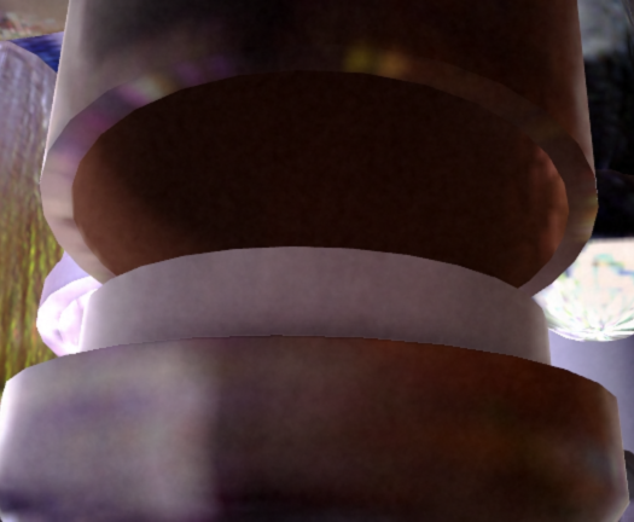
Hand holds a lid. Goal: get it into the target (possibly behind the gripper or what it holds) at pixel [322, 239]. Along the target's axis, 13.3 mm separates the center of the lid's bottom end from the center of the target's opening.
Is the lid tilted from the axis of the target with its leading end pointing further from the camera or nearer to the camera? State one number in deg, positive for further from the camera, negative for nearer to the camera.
-7
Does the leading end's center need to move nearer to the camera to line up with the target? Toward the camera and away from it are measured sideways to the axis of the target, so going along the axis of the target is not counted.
yes
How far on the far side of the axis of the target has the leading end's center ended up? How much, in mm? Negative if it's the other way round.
+5.6
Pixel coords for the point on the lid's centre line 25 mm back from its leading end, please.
(312, 513)
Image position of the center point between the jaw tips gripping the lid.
(312, 484)
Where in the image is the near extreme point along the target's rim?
(326, 68)
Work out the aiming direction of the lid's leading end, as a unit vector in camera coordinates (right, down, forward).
[0.01, -0.92, 0.38]
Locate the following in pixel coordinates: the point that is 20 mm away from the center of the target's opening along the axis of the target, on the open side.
(318, 364)
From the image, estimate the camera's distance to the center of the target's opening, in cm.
11.7 cm
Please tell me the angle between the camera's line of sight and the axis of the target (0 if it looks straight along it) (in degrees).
59 deg
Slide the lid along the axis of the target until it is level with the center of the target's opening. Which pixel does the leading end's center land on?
(320, 257)
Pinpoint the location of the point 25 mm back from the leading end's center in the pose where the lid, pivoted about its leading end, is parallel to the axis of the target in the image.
(313, 510)
